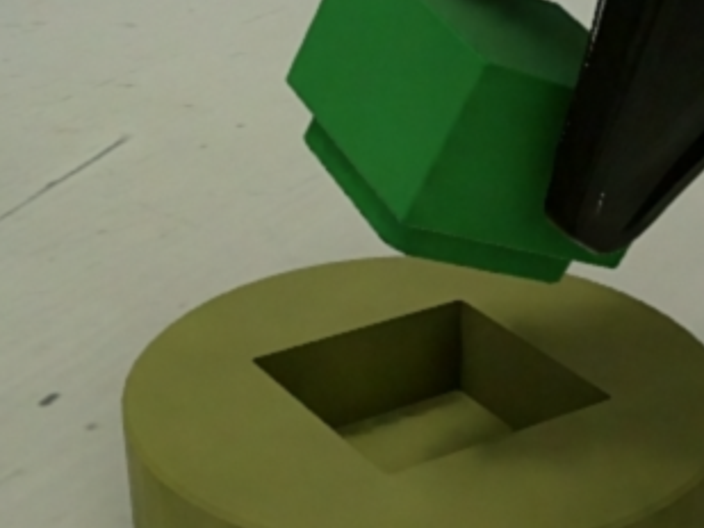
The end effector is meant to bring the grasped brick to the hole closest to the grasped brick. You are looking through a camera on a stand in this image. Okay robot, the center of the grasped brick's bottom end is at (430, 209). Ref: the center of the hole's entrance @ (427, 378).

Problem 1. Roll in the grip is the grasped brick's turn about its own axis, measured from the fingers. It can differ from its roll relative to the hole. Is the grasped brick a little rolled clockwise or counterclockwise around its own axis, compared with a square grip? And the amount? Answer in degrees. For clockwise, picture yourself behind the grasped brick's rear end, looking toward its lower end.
13 degrees clockwise
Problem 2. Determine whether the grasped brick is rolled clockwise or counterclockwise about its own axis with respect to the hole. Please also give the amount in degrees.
4 degrees clockwise
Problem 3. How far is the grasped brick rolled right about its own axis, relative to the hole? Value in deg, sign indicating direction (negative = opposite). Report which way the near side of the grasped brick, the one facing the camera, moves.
-4
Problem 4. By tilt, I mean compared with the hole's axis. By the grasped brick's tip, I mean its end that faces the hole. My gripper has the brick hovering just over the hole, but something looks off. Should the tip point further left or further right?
Further right.
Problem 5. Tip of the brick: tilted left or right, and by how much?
Left by 26°
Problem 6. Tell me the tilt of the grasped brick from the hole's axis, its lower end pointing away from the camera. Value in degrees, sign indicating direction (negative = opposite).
-1
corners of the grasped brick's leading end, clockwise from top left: (293, 131), (464, 173), (569, 289), (390, 254)
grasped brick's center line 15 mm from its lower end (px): (489, 98)
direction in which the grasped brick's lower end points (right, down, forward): [-0.44, 0.79, 0.43]
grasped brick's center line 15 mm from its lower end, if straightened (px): (432, 86)
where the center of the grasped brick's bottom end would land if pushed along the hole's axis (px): (428, 378)
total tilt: 26 degrees
